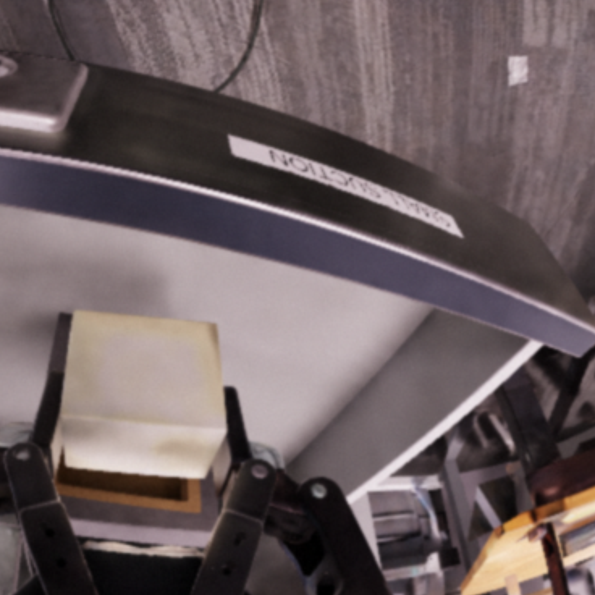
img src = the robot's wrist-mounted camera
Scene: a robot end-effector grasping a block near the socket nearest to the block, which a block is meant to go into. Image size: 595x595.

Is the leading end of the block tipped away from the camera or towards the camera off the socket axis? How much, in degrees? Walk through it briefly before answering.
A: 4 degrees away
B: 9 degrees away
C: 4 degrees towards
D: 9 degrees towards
If it were straight, the block would be seen about 33° from end-on
It's seen about 29° from end-on
Its tail end leans 33 - 29 = 4° towards the camera, so its leading end points away from the camera
So: A
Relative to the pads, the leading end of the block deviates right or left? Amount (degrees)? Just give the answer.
0 degrees
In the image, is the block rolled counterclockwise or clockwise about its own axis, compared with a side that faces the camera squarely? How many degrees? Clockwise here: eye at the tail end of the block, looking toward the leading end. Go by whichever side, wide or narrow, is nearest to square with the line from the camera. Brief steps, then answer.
Across its leading end, its midline runs from [69, 416] to [203, 427]
Square to the camera, that would run from [70, 409] to [202, 434]
So it's rolled about 7° counterclockwise
So: Counterclockwise, 7 degrees
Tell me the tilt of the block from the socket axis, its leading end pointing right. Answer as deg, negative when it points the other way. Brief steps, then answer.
Leading end at [136, 422]
30 mm back along its center line: [144, 381]
If it were straight, that would be at [154, 379]
The difference has a component of 8.7 px left
At about 2.86 px/mm, that's 8.7 / 2.86 = 3.0 mm
Its tail end leans asin(3.0 / 30) = 6° that way, so its leading end points right
So: 6
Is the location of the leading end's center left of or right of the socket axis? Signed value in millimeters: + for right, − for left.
1.0
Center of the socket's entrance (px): [125, 443]
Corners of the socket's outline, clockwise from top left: [68, 388], [186, 406], [188, 501], [54, 485]
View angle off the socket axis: 30 degrees
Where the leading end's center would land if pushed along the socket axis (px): [125, 448]
